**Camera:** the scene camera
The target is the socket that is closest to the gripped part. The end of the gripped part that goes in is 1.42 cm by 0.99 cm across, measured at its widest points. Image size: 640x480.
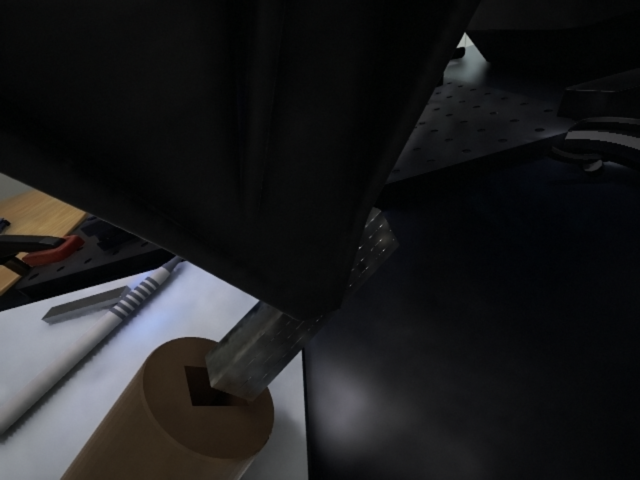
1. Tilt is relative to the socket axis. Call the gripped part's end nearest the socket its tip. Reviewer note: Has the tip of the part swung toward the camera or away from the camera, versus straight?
The tip has swung 7.5° toward the camera.
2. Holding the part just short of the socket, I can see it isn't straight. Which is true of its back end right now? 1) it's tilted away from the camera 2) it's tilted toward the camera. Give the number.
1
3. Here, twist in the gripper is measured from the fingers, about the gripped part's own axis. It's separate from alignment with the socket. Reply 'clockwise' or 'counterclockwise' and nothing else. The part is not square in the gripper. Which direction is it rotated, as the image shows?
clockwise
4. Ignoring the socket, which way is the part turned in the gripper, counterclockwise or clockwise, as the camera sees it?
It's turned clockwise in the gripper.
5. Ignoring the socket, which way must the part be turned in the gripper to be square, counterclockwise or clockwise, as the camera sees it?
It must be turned counterclockwise in the gripper.
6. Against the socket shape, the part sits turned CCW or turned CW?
CW
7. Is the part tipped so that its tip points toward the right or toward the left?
Its tip points toward the left.
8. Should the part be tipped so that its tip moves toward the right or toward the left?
Its tip should move toward the right.
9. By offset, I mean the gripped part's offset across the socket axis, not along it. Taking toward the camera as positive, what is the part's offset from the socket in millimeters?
1.7 mm
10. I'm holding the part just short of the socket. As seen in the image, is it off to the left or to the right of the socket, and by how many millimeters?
To the right, 1.4 mm
